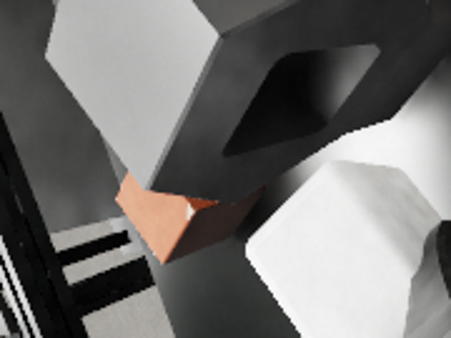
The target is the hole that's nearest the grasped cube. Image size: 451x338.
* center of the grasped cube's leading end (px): [323, 201]
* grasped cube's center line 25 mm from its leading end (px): [395, 297]
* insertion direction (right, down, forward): [-0.61, -0.77, 0.16]
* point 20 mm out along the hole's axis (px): [362, 170]
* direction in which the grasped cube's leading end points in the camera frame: [-0.58, -0.78, 0.22]
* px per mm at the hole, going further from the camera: 1.9
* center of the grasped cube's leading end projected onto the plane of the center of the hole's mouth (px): [266, 129]
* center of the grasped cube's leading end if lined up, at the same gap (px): [362, 170]
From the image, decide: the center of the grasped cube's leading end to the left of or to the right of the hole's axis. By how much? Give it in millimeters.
left, 10 mm
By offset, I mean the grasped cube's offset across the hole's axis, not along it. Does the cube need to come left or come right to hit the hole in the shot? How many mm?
Right, 10 mm
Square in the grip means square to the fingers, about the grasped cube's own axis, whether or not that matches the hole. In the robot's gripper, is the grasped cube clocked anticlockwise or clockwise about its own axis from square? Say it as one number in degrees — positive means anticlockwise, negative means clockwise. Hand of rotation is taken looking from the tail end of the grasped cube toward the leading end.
-9
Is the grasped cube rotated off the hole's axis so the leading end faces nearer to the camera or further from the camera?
further
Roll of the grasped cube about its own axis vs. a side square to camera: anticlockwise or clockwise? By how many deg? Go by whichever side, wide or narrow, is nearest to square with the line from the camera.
anticlockwise, 23 degrees
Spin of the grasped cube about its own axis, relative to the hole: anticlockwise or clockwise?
clockwise
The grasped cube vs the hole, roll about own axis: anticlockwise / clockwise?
clockwise
